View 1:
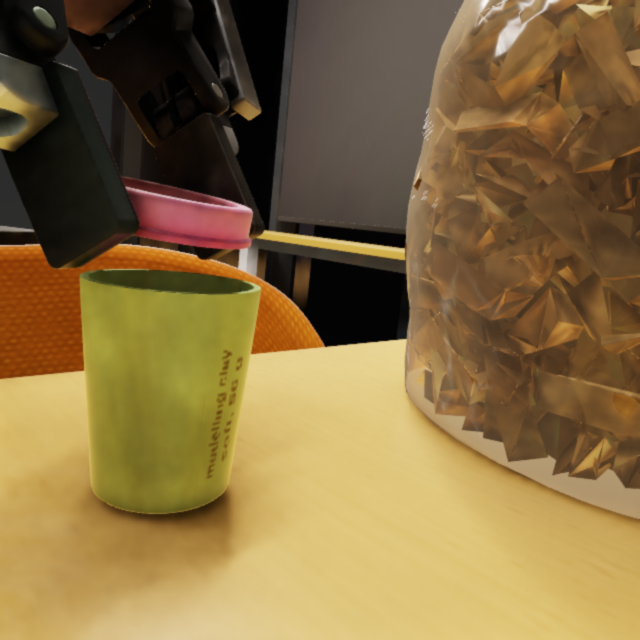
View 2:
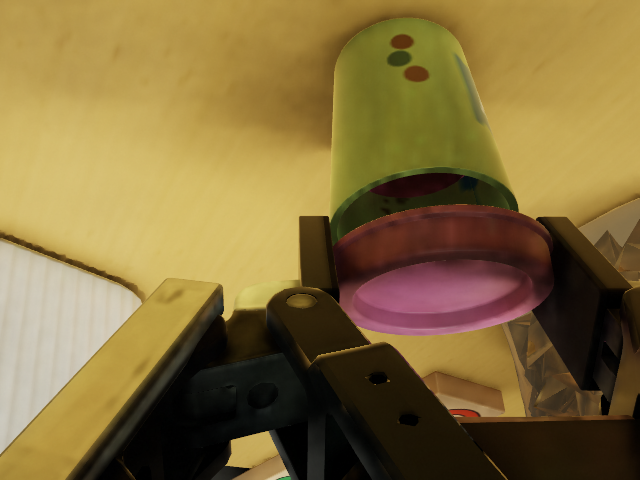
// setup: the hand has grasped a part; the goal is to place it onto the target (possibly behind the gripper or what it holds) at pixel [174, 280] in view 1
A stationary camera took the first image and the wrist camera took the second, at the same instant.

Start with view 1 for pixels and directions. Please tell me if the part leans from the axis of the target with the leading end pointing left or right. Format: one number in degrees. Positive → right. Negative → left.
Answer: -5.9

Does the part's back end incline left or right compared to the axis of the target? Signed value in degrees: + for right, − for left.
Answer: +5.9

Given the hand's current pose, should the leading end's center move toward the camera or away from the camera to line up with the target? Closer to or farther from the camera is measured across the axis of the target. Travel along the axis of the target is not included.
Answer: toward

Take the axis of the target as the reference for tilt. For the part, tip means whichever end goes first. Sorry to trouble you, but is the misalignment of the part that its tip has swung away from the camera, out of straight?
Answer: Yes

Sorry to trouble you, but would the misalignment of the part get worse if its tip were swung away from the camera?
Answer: Yes

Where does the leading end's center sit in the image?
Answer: (156, 226)

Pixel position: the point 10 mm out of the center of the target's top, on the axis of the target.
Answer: (176, 241)

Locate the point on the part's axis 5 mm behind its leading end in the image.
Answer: (159, 206)

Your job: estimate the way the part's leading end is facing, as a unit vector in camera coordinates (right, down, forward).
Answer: [-0.22, 0.95, 0.22]

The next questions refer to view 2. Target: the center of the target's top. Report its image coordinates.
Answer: (423, 229)

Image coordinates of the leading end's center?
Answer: (436, 259)

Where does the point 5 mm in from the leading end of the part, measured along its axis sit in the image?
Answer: (439, 280)

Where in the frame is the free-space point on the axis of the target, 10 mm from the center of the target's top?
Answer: (428, 264)

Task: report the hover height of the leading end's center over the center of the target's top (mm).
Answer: 13 mm

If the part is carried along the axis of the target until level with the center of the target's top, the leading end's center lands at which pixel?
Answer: (429, 211)

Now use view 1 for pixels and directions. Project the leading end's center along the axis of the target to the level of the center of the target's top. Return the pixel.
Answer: (154, 276)

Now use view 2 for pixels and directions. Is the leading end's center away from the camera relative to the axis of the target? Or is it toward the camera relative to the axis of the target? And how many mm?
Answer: toward, 6 mm
